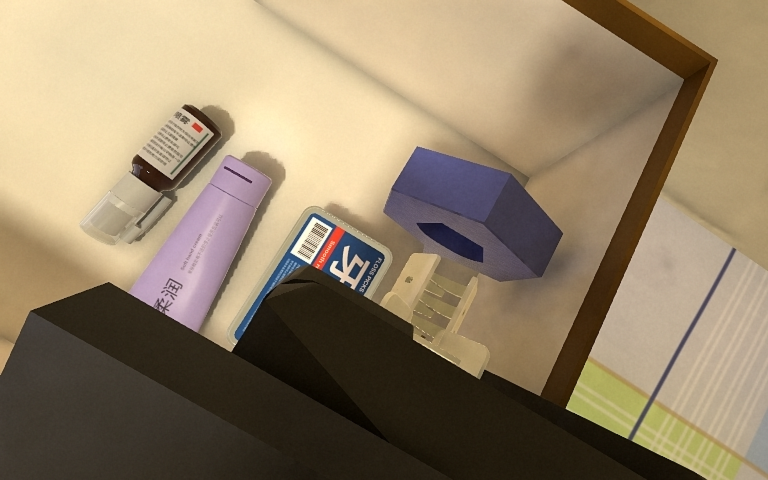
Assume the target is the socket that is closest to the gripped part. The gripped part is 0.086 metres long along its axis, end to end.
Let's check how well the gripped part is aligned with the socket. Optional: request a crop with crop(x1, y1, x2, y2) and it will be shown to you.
crop(400, 190, 560, 350)
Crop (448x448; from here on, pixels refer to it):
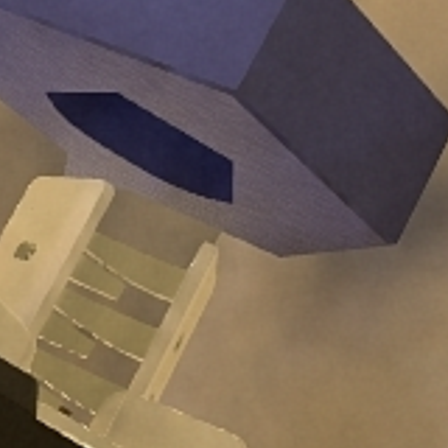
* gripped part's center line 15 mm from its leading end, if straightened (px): [87, 308]
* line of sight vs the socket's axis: 74.8 deg
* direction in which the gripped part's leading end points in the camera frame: [0.49, -0.83, 0.24]
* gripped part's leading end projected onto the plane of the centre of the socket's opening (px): [170, 157]
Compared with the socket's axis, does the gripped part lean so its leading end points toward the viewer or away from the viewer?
away
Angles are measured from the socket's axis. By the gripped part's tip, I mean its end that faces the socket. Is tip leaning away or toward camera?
away
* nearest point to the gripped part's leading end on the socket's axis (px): [109, 209]
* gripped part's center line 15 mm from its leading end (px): [89, 308]
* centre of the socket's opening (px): [146, 143]
